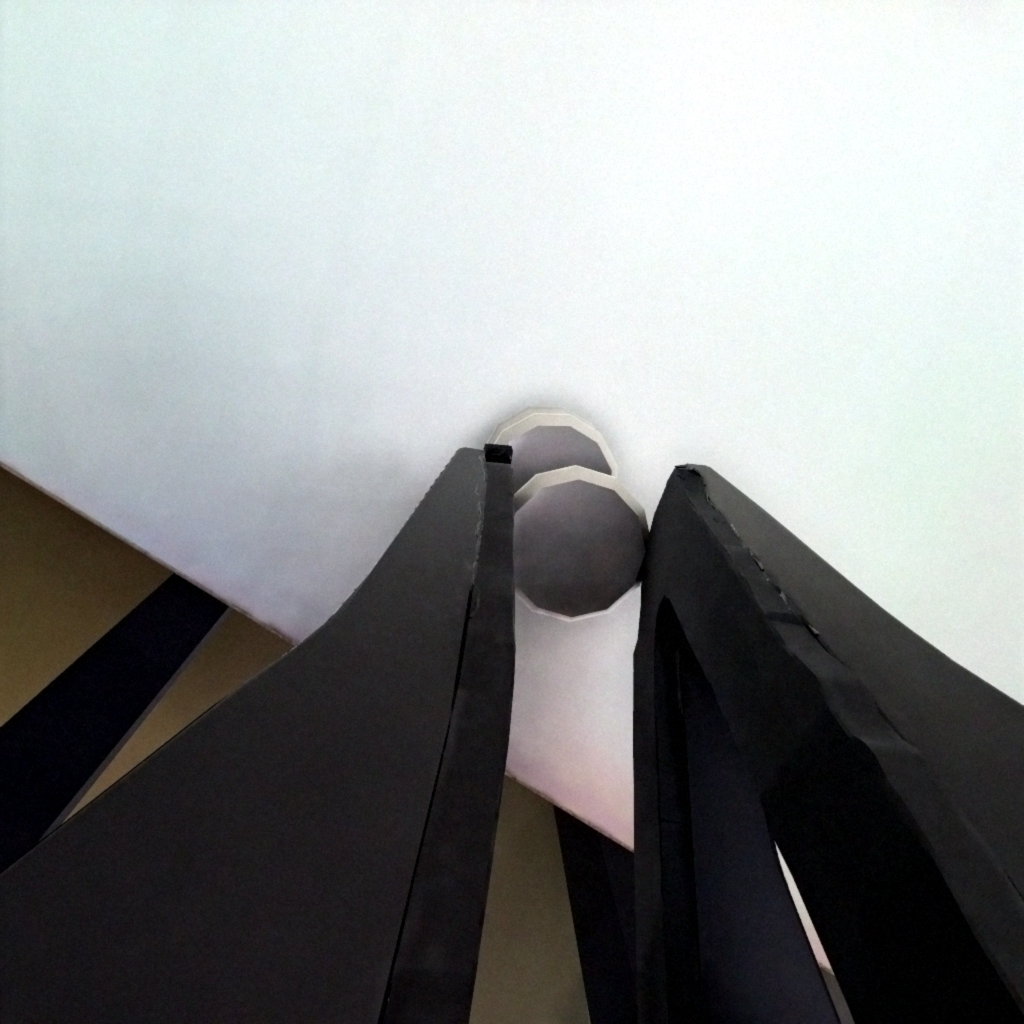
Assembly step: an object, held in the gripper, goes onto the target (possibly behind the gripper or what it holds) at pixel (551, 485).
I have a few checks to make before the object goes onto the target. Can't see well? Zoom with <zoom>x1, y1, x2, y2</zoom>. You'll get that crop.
<zoom>380, 340, 680, 640</zoom>
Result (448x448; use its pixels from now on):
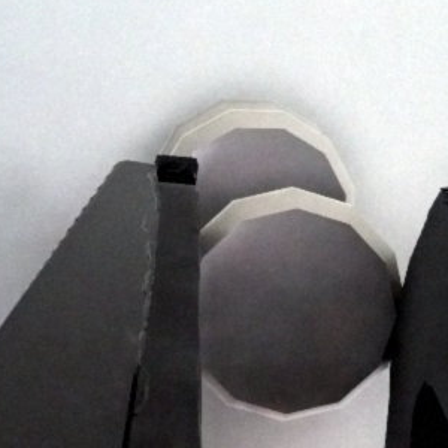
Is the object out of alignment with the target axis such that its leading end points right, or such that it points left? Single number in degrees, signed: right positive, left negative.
1
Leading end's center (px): x=285, y=298
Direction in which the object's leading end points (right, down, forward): [-0.03, -0.18, 0.98]
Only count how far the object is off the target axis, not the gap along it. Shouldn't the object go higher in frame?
Yes
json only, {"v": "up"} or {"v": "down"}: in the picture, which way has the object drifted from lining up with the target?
{"v": "down"}
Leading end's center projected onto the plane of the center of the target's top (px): x=271, y=266
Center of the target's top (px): x=256, y=216
